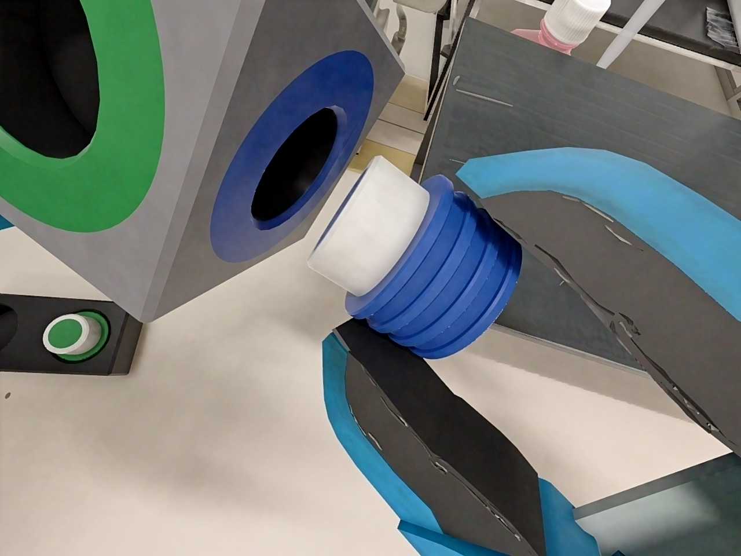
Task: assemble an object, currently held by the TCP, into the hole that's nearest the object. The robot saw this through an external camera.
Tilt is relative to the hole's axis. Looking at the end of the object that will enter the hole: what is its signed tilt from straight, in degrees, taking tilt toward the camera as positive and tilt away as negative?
13.0°
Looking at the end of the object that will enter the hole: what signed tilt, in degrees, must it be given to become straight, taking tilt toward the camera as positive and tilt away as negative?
-13.0°
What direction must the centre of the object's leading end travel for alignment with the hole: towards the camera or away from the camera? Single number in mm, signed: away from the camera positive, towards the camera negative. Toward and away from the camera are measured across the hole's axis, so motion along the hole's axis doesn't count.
2.8
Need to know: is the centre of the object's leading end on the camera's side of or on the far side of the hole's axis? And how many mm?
2.8 mm to the camera's side
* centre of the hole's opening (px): (302, 174)
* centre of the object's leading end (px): (339, 210)
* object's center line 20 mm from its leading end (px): (403, 253)
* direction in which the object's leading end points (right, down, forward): [-0.82, -0.52, -0.25]
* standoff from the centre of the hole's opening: 13.6 mm
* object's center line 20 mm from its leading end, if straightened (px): (402, 260)
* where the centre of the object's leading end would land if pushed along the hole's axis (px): (296, 175)
